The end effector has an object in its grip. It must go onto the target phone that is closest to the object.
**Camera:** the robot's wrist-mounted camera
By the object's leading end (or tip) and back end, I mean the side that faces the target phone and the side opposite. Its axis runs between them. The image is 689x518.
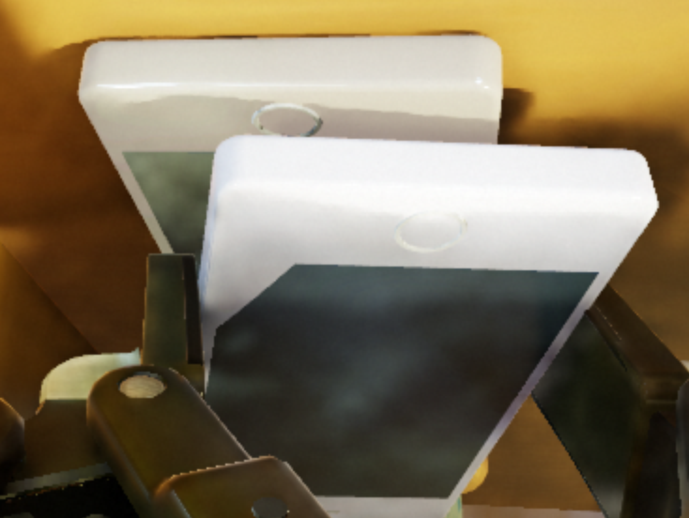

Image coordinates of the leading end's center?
[354, 357]

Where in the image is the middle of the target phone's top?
[320, 264]

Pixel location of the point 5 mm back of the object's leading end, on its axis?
[357, 386]

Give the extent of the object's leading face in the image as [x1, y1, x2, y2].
[171, 126, 654, 492]

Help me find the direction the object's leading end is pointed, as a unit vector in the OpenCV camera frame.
[-0.01, -0.82, 0.57]

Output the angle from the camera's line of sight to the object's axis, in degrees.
62

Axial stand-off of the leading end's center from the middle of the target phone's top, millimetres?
16 mm

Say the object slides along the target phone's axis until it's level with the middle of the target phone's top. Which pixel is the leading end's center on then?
[358, 266]

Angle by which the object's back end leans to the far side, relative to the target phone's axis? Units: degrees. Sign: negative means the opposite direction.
-11

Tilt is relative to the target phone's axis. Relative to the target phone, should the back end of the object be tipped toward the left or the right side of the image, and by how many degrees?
Toward the left side, 6 degrees

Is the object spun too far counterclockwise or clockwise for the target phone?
Clockwise

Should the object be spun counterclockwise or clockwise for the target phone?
Counterclockwise

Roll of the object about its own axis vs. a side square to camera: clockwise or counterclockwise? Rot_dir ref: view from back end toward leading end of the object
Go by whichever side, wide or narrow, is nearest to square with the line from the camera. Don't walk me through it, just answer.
Clockwise

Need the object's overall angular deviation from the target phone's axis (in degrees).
12
